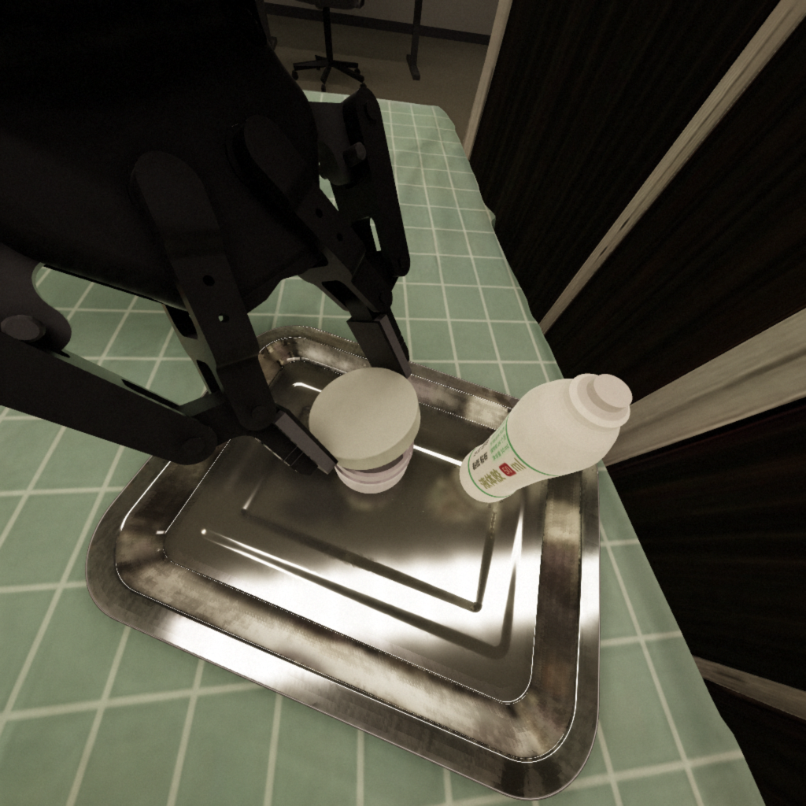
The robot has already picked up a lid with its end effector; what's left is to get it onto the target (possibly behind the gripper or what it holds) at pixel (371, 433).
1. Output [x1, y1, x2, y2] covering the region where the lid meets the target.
[270, 360, 440, 530]
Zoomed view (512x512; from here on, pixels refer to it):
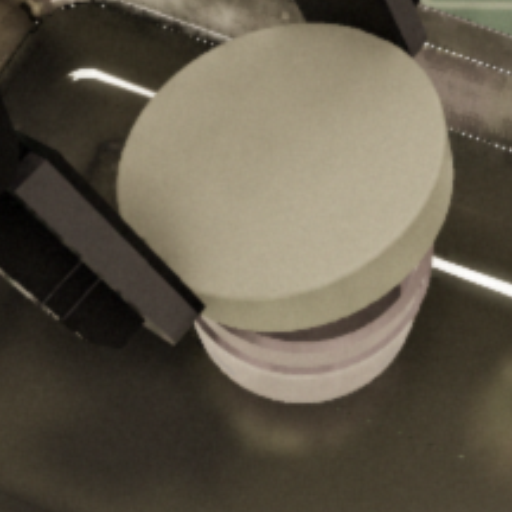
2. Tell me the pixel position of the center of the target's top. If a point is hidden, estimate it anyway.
(306, 223)
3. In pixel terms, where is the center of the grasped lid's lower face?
(296, 183)
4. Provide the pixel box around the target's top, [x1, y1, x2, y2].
[172, 109, 434, 353]
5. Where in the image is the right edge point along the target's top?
(435, 220)
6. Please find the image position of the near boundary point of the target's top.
(307, 354)
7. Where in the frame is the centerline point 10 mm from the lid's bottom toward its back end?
(280, 149)
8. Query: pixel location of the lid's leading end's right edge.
(452, 160)
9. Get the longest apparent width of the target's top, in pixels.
263
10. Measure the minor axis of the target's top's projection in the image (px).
243
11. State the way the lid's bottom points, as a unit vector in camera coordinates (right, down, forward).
[0.15, 0.59, 0.79]
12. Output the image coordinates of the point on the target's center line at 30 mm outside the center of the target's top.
(307, 145)
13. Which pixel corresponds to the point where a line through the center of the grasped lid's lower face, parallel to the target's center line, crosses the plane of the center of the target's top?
(296, 204)
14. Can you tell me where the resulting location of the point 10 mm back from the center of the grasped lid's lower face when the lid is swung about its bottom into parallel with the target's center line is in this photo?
(295, 157)
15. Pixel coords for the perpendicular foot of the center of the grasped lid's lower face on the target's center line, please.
(306, 203)
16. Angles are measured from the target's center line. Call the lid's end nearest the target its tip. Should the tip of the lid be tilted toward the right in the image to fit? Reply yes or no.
no
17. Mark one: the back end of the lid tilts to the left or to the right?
left
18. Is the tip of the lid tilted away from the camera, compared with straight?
No
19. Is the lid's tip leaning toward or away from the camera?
It's leaning toward the camera.
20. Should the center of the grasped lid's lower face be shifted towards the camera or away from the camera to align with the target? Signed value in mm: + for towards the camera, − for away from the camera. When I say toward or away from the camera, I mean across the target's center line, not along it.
3.6
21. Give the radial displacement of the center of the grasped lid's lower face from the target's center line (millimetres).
4.0
